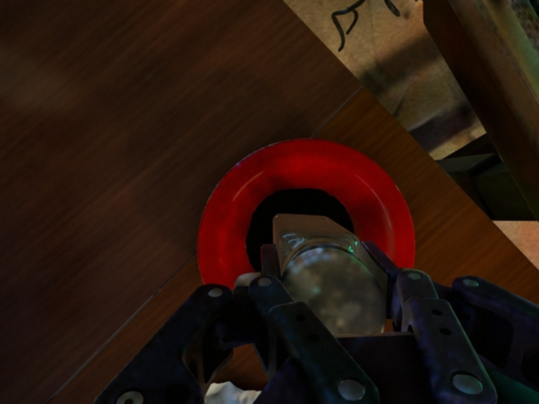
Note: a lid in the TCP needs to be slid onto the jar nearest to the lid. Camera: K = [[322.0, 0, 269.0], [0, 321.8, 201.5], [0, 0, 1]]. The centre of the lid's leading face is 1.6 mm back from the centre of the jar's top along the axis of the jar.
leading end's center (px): (328, 300)
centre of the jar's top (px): (328, 291)
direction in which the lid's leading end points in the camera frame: [-0.03, 0.03, 1.00]
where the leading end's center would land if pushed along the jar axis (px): (328, 299)
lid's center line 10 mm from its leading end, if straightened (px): (334, 309)

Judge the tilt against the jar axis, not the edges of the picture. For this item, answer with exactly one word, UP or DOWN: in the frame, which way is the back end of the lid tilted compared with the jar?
UP

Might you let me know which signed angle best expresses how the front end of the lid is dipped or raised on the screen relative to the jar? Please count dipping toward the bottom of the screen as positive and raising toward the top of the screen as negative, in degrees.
+4°

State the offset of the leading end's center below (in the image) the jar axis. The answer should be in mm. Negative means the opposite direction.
4
